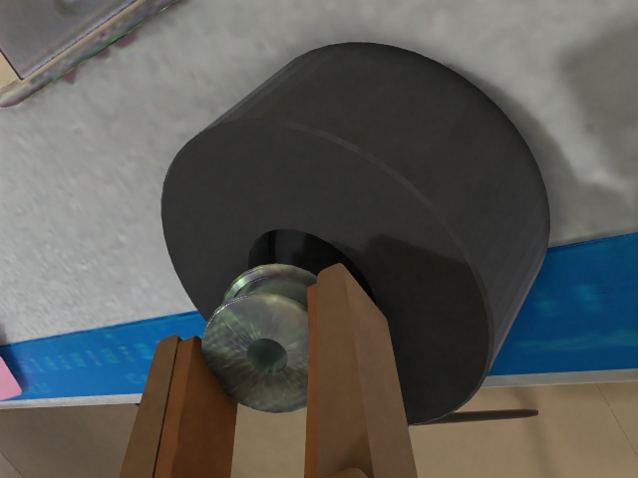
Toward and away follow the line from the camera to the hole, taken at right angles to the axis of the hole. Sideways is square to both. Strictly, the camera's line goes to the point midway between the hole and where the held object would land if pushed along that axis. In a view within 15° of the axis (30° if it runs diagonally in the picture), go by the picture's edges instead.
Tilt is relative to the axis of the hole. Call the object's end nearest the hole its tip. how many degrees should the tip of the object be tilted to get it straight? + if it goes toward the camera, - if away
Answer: +23°
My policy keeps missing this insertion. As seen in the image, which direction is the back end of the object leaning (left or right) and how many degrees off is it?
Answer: Right, 8 degrees
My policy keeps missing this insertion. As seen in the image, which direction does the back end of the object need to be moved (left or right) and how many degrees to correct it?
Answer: Left, 8 degrees
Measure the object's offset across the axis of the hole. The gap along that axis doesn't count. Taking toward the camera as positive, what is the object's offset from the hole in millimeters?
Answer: 0.7 mm
